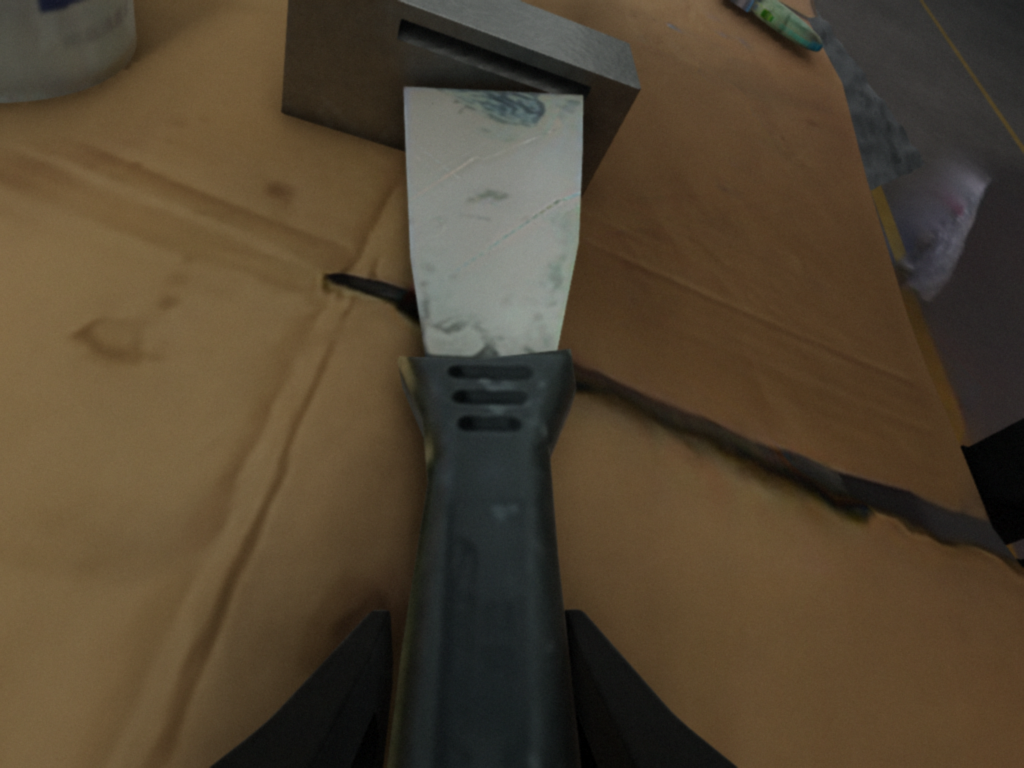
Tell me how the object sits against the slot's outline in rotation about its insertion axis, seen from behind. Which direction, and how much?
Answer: Counterclockwise, 17 degrees

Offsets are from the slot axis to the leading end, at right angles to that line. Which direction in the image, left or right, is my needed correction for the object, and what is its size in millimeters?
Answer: Right, 1 mm

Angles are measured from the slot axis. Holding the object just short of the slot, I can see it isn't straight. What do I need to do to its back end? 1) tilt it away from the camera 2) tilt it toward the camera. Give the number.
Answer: 2

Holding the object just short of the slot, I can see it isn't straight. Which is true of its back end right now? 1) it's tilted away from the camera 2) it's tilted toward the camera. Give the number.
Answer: 1

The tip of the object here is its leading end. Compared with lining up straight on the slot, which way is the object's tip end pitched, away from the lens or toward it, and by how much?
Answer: Toward the lens, 3°

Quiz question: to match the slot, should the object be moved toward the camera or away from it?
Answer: Toward it

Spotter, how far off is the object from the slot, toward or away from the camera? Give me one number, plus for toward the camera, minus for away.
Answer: -6 mm

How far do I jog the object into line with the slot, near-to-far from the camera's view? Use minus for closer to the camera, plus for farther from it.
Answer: -6 mm
